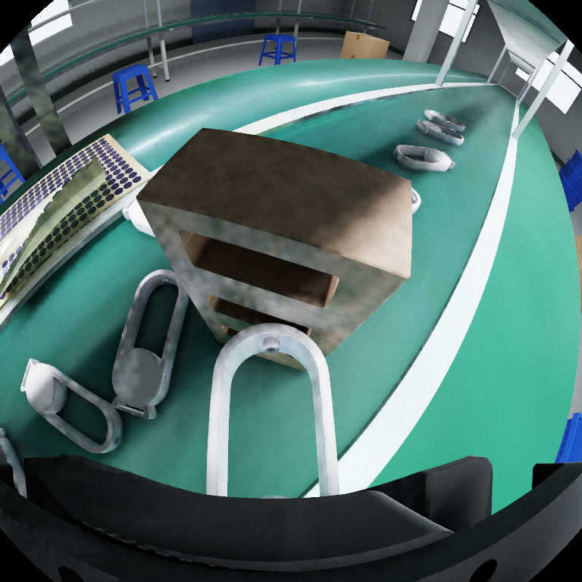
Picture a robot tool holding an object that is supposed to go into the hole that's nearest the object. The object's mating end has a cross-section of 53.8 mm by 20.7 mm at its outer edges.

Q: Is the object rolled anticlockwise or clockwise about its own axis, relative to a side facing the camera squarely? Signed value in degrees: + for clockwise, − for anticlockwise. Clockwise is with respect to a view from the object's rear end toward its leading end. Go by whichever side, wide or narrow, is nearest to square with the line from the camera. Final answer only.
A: -1
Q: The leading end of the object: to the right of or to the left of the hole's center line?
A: right
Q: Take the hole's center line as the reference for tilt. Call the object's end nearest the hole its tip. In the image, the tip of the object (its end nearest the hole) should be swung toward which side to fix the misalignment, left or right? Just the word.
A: right
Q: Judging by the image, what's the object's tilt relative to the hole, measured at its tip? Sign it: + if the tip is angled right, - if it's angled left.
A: -16°
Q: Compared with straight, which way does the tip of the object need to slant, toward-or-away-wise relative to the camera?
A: Toward the camera
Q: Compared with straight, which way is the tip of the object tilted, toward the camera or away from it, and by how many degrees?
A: Away from the camera, 15°
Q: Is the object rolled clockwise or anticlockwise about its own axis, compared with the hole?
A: anticlockwise
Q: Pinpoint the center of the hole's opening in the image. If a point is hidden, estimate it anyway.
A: [257, 319]
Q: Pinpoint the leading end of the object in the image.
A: [271, 330]
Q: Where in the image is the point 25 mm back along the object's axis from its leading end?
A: [271, 375]
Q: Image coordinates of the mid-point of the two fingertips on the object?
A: [273, 513]
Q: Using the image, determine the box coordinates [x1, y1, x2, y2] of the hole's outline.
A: [204, 292, 313, 342]
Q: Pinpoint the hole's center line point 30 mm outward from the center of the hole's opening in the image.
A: [237, 371]
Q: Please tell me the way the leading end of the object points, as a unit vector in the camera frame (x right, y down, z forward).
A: [-0.04, -0.79, 0.62]
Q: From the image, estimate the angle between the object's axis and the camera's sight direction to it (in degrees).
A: 61
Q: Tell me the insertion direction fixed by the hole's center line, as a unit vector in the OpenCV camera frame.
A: [0.30, -0.85, 0.44]
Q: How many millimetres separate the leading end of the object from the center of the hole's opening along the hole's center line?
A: 3.7 mm
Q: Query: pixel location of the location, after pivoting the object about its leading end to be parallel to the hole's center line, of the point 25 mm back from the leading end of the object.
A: [255, 375]
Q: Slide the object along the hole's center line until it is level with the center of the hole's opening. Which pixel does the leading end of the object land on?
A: [273, 324]
